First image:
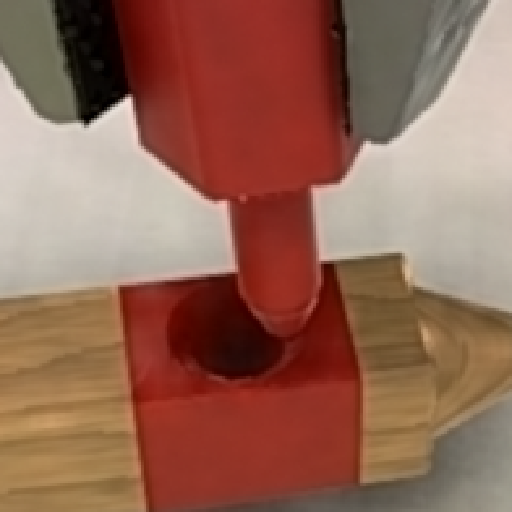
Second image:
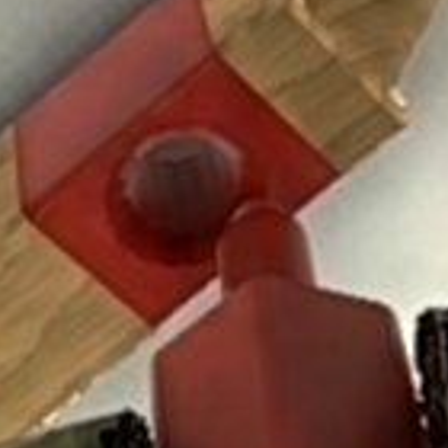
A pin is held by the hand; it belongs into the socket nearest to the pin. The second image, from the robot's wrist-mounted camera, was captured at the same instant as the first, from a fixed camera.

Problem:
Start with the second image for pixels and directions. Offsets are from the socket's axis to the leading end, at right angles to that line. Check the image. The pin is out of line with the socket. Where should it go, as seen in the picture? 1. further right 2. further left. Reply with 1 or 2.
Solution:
2
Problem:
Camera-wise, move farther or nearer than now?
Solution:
Nearer
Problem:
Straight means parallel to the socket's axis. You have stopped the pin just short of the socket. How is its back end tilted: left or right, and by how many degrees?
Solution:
Left, 4°
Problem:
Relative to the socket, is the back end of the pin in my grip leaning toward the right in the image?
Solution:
No
